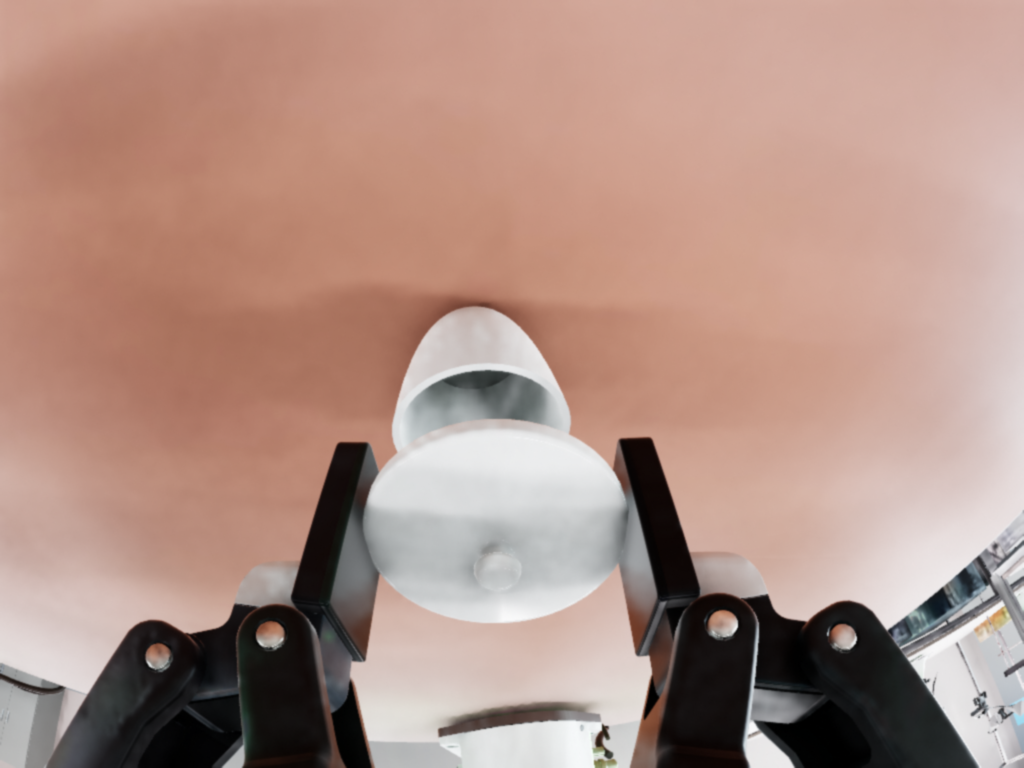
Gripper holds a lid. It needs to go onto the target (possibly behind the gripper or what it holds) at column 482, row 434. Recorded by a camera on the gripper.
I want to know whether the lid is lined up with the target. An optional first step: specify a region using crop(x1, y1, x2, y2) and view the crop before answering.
crop(190, 220, 620, 650)
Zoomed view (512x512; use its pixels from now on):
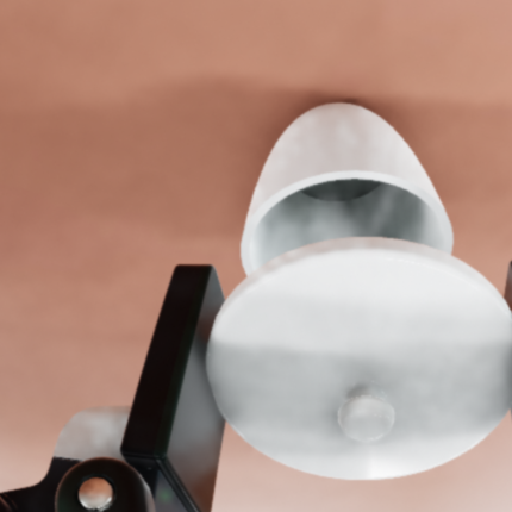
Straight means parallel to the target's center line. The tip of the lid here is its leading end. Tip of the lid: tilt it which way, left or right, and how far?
3° to the left
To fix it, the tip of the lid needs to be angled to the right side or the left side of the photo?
It needs to be angled to the left side.
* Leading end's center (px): (364, 368)
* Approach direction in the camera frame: [-0.12, -0.65, 0.75]
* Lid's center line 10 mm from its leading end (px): (366, 412)
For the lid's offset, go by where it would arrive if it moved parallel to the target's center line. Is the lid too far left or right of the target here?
right
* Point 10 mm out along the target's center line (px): (352, 292)
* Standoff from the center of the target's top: 29 mm
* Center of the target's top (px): (348, 254)
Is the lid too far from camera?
No
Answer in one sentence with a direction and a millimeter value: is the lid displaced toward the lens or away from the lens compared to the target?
It is displaced 4 mm toward the lens.
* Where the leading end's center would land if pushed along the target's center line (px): (350, 241)
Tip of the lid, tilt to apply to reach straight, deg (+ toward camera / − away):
14°
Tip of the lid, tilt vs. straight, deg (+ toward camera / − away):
-14°
